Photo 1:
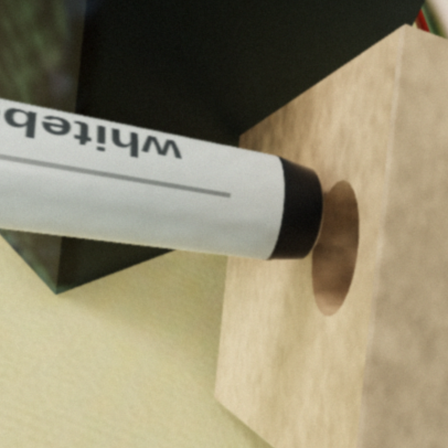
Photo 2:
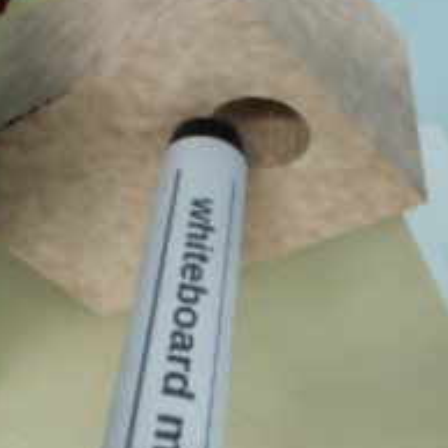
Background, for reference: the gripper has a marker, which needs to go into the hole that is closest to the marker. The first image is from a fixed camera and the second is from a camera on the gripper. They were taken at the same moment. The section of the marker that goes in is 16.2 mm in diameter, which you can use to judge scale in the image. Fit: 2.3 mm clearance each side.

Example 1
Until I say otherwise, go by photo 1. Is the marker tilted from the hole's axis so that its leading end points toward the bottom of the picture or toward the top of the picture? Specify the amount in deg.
Up, 1 degree
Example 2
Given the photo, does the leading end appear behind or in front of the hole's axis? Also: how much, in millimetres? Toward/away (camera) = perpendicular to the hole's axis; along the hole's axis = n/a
Behind, 8.7 mm
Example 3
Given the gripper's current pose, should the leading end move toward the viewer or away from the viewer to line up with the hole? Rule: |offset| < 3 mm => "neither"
Toward
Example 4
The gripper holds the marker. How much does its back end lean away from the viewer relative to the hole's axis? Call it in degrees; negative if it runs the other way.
-1
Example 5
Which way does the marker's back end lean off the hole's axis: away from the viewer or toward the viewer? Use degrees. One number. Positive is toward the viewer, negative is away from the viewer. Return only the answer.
1
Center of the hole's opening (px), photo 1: (333, 248)
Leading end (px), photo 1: (311, 215)
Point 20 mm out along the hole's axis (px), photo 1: (188, 226)
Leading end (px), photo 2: (208, 138)
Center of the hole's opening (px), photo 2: (258, 134)
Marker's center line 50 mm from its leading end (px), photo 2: (168, 405)
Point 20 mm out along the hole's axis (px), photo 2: (249, 219)
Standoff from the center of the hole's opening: 1.4 mm
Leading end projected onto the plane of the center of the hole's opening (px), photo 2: (209, 133)
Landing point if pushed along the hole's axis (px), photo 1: (320, 216)
